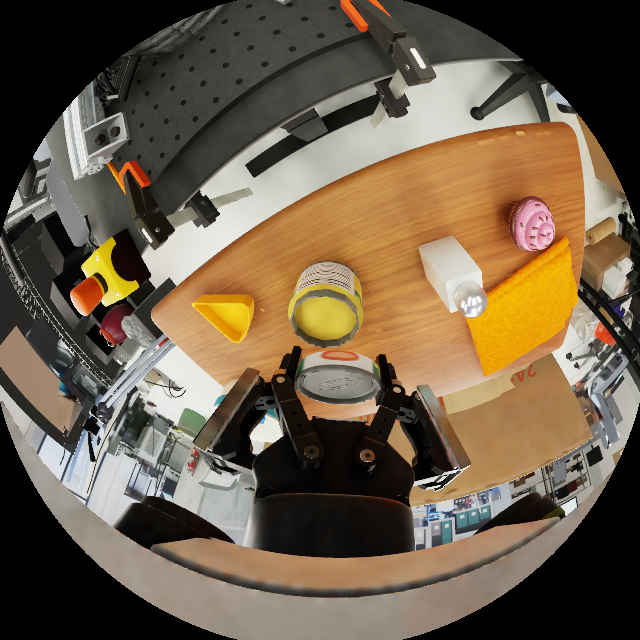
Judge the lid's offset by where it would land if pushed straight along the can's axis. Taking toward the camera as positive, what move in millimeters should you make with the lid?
20.9 mm
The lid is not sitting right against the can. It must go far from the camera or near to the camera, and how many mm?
Near to the camera, by 20.9 mm.
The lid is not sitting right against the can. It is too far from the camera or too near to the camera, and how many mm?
Too far from the camera, by 20.9 mm.
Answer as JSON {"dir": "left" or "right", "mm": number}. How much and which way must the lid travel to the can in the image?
{"dir": "left", "mm": 14.9}
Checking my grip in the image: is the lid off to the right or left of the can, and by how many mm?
Right, 14.9 mm
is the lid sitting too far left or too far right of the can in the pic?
too far right
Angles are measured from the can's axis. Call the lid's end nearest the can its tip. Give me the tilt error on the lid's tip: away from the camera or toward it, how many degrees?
Toward the camera, 9°
